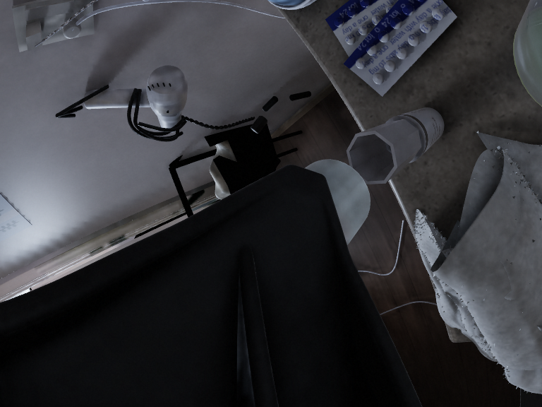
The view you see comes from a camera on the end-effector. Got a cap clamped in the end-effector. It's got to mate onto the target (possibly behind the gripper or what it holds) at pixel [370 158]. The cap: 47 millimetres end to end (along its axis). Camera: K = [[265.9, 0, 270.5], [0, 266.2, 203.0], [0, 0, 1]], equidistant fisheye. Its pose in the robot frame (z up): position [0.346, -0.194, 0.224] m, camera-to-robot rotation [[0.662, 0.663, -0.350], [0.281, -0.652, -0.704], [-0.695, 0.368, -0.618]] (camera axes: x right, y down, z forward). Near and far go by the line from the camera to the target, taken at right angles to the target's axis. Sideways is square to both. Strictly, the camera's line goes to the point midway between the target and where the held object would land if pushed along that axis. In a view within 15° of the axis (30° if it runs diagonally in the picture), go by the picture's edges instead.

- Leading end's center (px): (335,194)
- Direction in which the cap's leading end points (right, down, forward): [0.61, -0.44, 0.66]
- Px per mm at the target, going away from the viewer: 2.0
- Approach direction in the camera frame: [0.69, -0.37, 0.62]
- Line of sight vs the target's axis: 28°
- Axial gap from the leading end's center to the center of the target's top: 22.6 mm
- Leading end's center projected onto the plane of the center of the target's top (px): (361,177)

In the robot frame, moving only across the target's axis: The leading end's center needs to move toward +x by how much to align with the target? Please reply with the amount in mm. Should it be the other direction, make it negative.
-1.1

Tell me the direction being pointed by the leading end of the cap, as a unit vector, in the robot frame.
[-0.12, 0.00, -0.99]

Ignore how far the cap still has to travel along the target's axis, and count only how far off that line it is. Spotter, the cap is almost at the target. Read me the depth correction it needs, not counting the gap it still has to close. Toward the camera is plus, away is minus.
+9.2 mm

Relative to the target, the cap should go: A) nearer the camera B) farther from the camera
A

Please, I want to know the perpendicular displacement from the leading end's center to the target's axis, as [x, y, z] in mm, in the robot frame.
[-1.1, 10.2, 0.0]

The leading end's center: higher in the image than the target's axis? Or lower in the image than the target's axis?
Lower

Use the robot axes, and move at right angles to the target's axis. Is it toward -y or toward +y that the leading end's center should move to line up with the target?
+y
